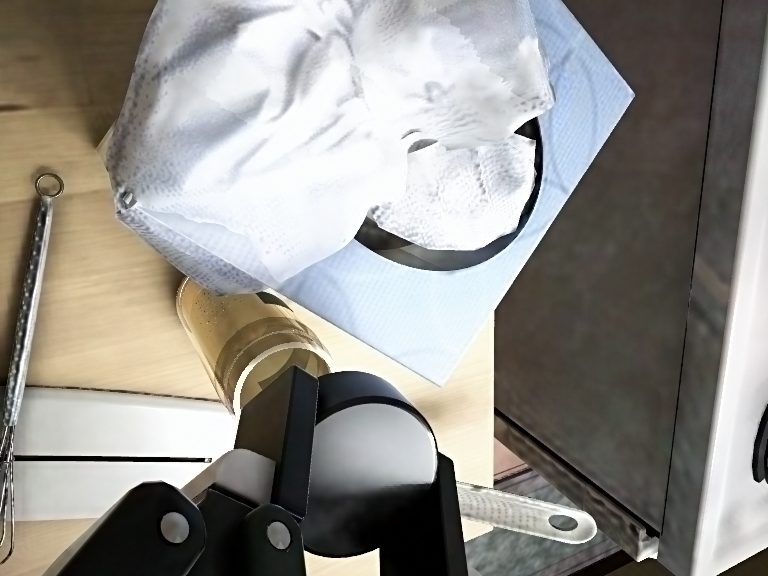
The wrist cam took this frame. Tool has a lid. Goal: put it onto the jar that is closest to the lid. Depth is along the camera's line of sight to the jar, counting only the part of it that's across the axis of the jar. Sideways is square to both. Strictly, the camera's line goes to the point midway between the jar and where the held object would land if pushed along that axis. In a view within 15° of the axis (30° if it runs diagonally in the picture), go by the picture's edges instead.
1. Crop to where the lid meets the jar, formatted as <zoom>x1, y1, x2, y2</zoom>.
<zoom>110, 240, 440, 570</zoom>
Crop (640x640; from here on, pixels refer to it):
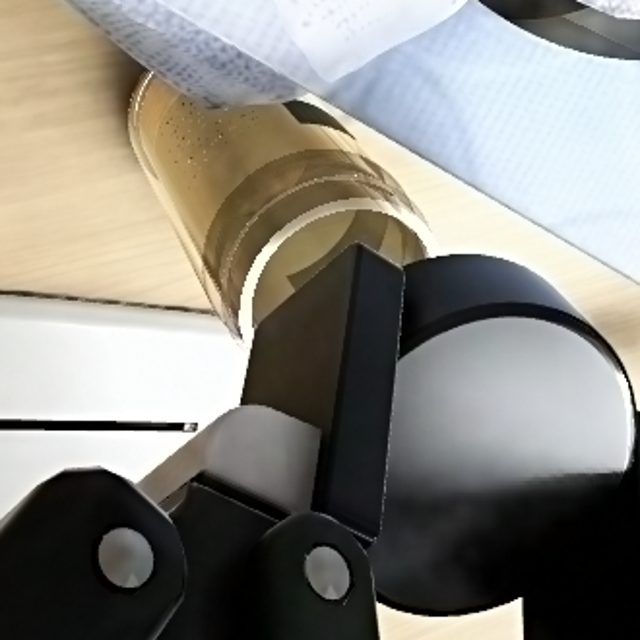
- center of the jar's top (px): [346, 298]
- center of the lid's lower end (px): [442, 403]
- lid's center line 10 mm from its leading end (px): [469, 441]
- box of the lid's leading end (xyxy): [283, 252, 587, 547]
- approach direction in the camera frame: [-0.44, -0.29, 0.85]
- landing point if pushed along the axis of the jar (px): [324, 244]

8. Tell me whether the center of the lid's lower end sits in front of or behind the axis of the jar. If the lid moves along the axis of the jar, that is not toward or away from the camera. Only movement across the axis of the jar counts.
in front

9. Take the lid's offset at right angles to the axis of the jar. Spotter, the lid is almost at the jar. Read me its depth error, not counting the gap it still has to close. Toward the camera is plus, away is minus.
+11 mm

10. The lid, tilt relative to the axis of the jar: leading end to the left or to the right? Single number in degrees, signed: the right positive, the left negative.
1

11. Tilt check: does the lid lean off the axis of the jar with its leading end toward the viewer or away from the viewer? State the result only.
away

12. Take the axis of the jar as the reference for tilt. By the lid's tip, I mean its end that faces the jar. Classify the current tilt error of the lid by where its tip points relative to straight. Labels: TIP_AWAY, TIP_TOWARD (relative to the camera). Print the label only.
TIP_AWAY
